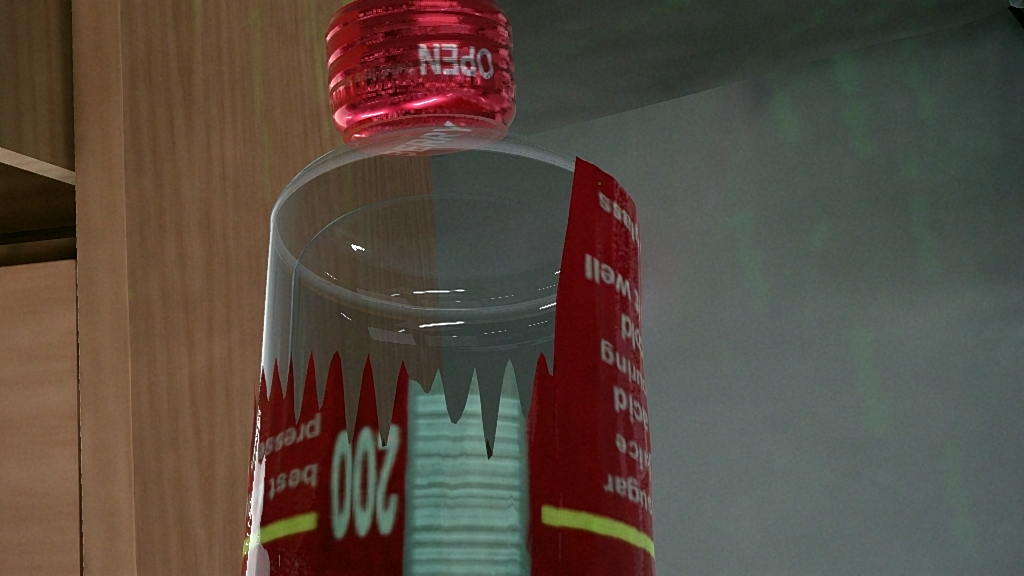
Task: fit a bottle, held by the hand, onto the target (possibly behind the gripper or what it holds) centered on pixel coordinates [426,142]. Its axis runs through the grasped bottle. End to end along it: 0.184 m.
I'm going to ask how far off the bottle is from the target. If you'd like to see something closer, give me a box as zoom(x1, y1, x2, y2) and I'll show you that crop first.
zoom(180, 36, 720, 576)
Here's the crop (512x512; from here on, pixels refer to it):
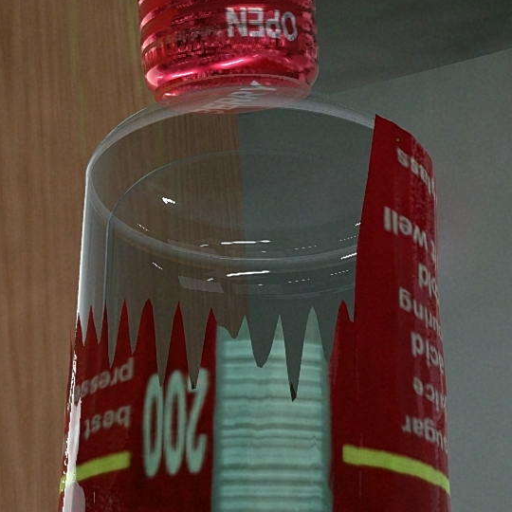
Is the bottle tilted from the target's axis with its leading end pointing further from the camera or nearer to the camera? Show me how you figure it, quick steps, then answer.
If it were straight, the bottle would be seen about 80° from end-on
It's seen about 60° from end-on
Its back end leans 80 - 60 = 20° nearer to the camera, so its leading end points further from the camera
Answer: further
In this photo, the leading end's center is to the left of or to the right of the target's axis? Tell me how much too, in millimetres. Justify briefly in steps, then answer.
Leading end at x=261, y=168, target at x=233, y=100
Gap along the axis ≈ 11.2 mm
Pushed straight on, it lands at x=256, y=98
Its miss has a component of 23.2 px to the right
Scale that way ≈ 6.31 px/mm
Offset = 23.2 / 6.31 = 3.7 mm
Answer: right, 3.7 mm
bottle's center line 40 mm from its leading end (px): x=256, y=414
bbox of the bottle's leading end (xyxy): [100, 77, 419, 238]
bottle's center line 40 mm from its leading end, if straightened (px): x=277, y=424
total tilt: 20°
